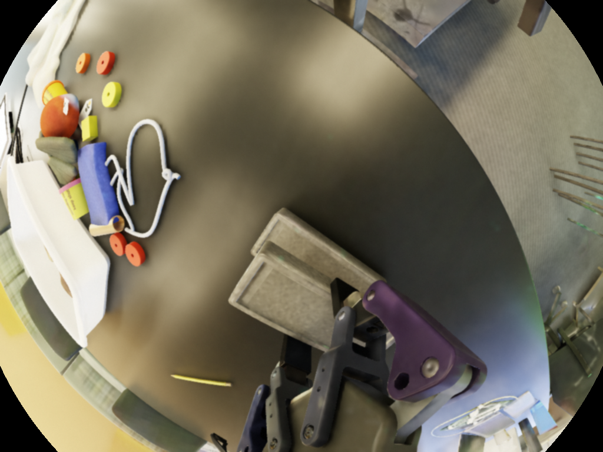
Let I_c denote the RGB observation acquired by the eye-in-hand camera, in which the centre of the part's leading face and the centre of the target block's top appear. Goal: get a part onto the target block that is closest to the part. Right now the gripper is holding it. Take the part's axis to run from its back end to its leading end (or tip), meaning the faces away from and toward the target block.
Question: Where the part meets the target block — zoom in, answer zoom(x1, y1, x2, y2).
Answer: zoom(240, 150, 450, 360)
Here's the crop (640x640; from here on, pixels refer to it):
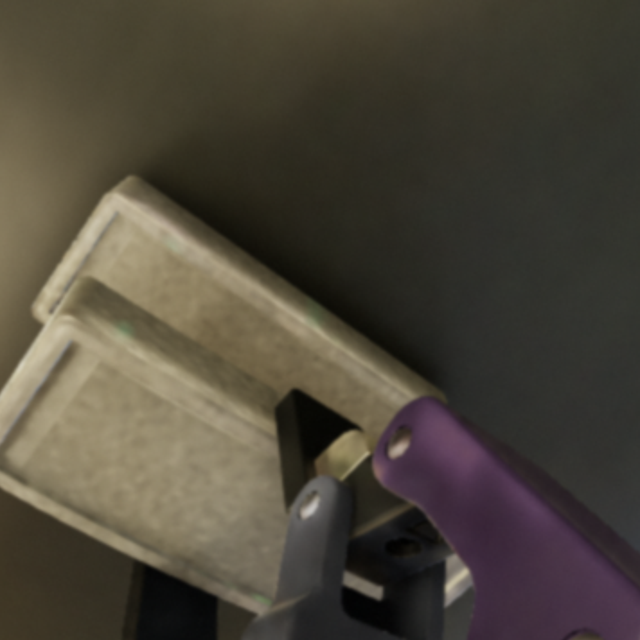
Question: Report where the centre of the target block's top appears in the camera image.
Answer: (249, 380)
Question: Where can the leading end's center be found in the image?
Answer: (244, 462)
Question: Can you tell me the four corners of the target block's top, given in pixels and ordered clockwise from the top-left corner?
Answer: (109, 185), (466, 434), (358, 528), (25, 314)
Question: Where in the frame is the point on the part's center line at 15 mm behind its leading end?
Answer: (246, 499)
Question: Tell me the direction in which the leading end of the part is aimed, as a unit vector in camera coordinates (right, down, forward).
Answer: [0.02, -0.32, 0.95]
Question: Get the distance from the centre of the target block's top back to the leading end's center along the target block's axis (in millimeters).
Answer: 25.1 mm
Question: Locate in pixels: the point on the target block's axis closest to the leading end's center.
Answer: (242, 432)
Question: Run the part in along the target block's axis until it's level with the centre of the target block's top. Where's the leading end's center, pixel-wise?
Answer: (251, 409)
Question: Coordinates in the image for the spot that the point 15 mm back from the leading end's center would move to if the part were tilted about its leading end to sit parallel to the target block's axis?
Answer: (238, 500)
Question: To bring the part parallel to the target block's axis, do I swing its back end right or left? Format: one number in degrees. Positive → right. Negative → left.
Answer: -7
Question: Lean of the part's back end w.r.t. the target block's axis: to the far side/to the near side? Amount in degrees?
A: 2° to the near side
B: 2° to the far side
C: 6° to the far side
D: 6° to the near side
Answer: A
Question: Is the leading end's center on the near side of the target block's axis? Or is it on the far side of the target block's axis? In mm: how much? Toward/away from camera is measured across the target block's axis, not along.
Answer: Far side, 9.9 mm
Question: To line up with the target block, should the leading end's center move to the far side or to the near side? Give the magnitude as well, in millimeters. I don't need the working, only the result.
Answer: Near side, 9.9 mm
